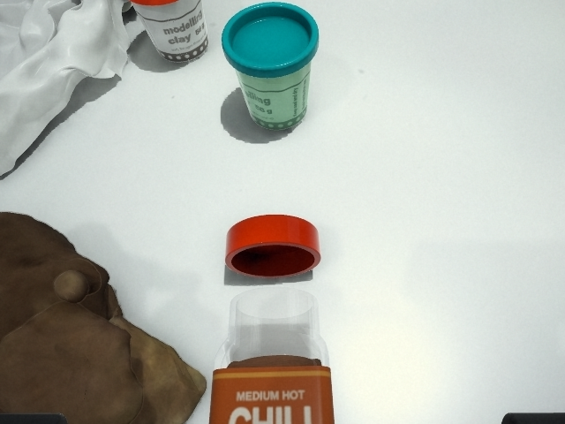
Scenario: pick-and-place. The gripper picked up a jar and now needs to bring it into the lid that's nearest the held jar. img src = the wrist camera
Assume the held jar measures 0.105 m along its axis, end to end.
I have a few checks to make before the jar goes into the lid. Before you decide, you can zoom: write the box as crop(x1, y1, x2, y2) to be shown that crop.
crop(130, 114, 440, 424)
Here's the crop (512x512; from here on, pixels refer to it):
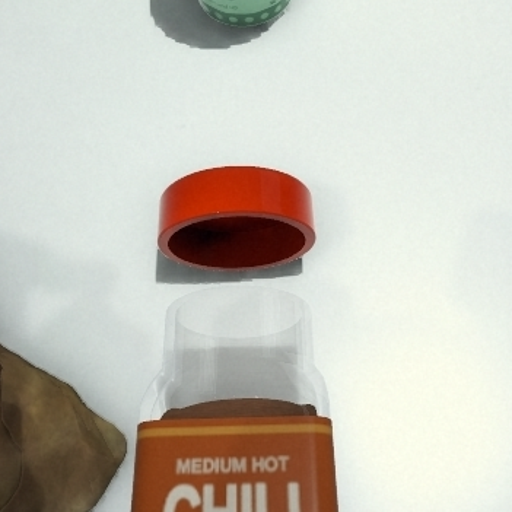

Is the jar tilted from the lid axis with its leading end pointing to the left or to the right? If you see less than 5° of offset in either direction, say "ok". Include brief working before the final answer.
Leading end at (238, 314)
30 mm back along its center line: (238, 435)
If it were straight, that would be at (241, 438)
The difference has a component of 2.6 px to the left
At about 4.2 px/mm, that's 2.6 / 4.2 = 0.6 mm
Its back end leans asin(0.6 / 30) = 1° that way, so its leading end points to the right
Answer: ok

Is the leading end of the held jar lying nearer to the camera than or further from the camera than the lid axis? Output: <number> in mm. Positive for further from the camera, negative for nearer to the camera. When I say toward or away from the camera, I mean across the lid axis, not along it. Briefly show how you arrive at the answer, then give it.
Leading end at (238, 314), lid at (236, 243)
Gap along the axis ≈ 20.7 mm
Pushed straight in, it lands at (237, 240)
Its miss has a component of 3.6 px nearer to the camera
Scale that way ≈ 1.32 px/mm
Offset = 3.6 / 1.32 = 2.7 mm
Answer: -2.7

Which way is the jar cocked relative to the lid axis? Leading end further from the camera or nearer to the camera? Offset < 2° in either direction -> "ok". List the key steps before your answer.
If it were straight, the jar would be seen about 75° from end-on
It's seen about 69° from end-on
Its back end leans 75 - 69 = 6° nearer to the camera, so its leading end points further from the camera
Answer: Further

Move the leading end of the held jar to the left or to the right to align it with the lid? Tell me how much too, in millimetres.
Left, 0.1 mm
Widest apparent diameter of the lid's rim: 139 px
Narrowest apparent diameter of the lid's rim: 50 px
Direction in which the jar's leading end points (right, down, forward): [-0.01, -0.83, 0.56]
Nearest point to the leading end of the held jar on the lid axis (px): (238, 317)
